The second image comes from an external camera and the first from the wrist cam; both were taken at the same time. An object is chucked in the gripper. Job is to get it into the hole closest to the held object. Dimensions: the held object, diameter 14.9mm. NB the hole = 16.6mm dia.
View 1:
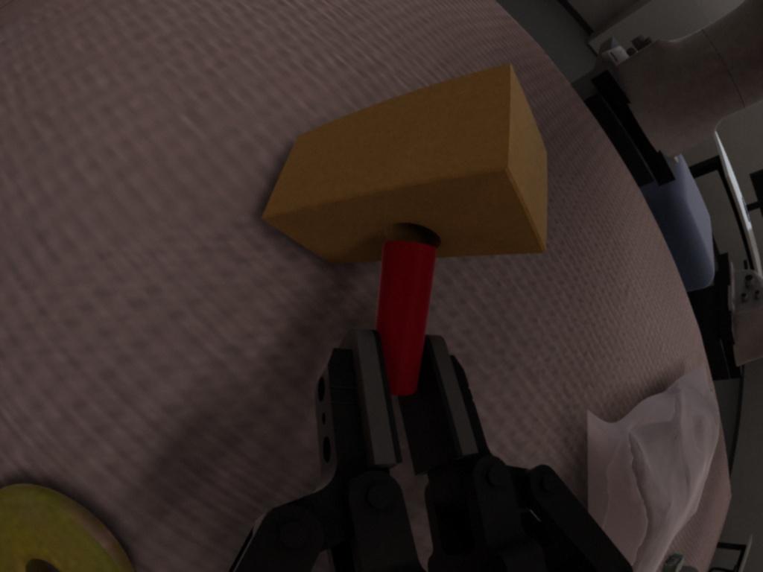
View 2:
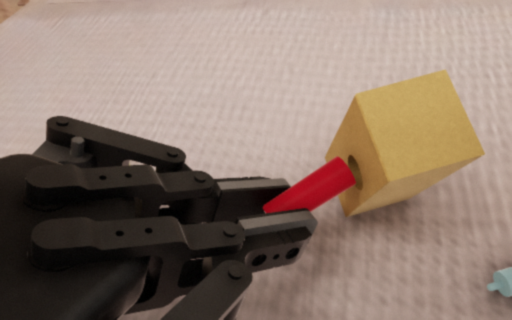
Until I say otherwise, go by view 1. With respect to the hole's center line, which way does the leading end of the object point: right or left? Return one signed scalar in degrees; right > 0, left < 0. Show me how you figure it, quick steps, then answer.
Leading end at [410, 246]
30 mm back along its center line: [397, 354]
If it were straight, that would be at [385, 351]
The difference has a component of 12.7 px right
At about 3.78 px/mm, that's 12.7 / 3.78 = 3.4 mm
Its rear end leans asin(3.4 / 30) = 7° that way, so its leading end points left
So: -7
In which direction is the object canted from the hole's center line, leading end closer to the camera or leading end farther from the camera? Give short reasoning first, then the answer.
If it were straight, the object would be seen about 65° from end-on
It's seen about 80° from end-on
Its rear end leans 80 - 65 = 15° farther from the camera, so its leading end points closer to the camera
So: Closer
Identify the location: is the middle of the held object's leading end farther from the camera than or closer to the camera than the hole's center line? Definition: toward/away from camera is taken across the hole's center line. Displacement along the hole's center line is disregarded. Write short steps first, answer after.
View 1: leading end at [410, 246], hole at [412, 237]
View 2: leading end at [345, 170], hole at [355, 172]
Let g be the gap along the axis, d the offset away from view 1's camera, and s the offset to the right in view 1
s ≈ -0.2 mm
In view 1 it looks 2.6 mm out along the axis: 0.89 g + 0.45 d = 2.6
In view 2 it looks -2.2 mm across the axis (down is positive): 0.9 d + 0.43 s = -2.2
Solving: g = 4.1 mm, d = -2.3 mm
So: Closer
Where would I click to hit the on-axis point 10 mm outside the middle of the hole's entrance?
[405, 268]
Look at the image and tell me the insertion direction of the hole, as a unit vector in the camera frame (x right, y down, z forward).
[0.23, -0.92, 0.31]
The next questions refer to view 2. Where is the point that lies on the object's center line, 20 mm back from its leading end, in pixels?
[308, 194]
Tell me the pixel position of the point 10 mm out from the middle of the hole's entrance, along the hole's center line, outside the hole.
[333, 178]
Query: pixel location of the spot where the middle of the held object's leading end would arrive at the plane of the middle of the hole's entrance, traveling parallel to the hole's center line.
[354, 168]
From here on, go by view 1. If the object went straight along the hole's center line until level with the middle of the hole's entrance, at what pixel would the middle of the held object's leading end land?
[412, 233]
